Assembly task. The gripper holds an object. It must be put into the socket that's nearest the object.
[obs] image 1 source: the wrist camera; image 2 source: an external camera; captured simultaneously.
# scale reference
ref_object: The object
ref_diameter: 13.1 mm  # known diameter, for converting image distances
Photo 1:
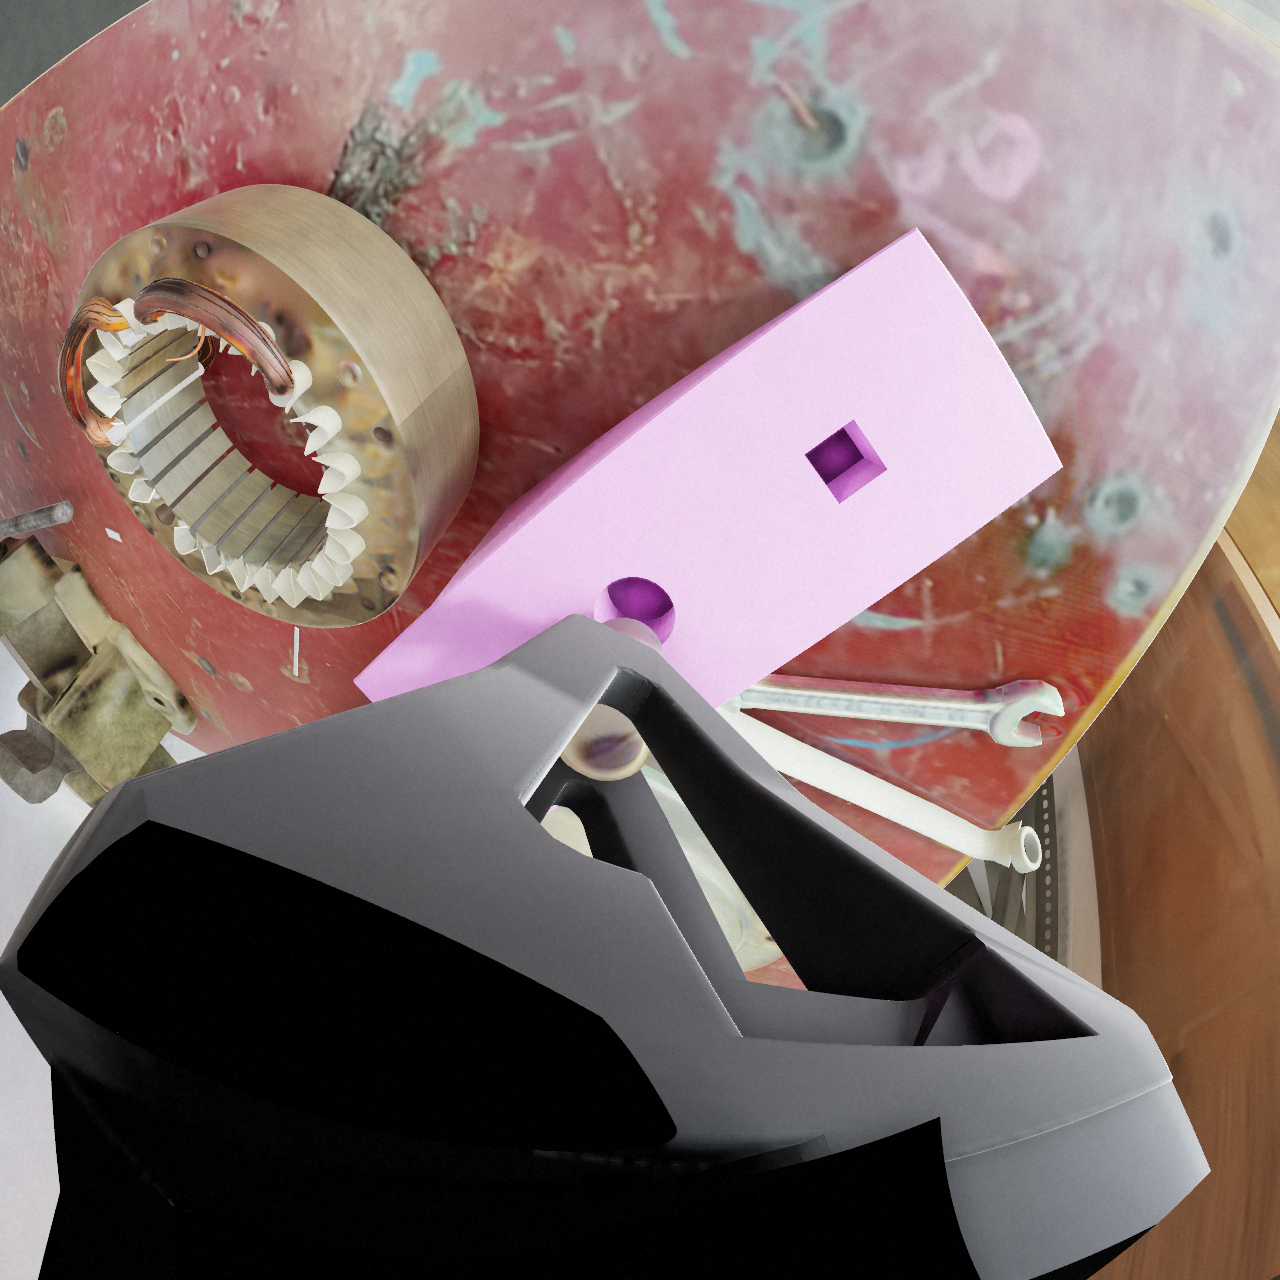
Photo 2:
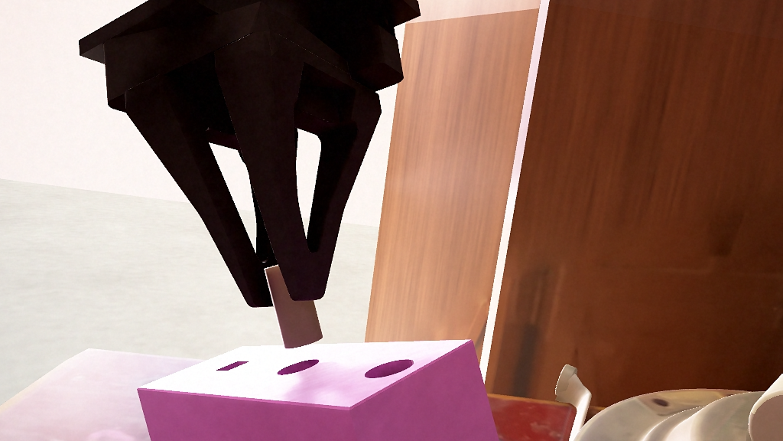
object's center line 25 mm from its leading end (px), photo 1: [604, 732]
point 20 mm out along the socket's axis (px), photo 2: [282, 309]
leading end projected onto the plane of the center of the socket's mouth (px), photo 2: [309, 364]
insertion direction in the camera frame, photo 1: [0.10, -0.39, 0.91]
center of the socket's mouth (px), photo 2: [298, 366]

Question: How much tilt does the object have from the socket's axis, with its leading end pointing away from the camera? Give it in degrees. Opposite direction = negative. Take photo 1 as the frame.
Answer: 0
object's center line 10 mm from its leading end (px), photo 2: [296, 313]
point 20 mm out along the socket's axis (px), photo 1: [619, 664]
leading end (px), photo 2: [303, 342]

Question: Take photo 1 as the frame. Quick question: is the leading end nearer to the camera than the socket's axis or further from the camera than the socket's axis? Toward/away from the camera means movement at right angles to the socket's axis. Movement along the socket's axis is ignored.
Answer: further

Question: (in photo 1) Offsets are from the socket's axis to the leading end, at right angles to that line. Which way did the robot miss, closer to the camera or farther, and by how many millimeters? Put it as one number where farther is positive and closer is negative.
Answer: +4 mm

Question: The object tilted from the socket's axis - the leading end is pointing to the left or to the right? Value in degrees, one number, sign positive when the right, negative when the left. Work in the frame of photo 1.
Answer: -1
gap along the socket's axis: 7 mm
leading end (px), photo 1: [623, 653]
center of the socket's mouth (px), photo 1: [634, 616]
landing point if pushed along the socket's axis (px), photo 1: [628, 636]
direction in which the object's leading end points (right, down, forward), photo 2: [0.25, 0.97, 0.00]
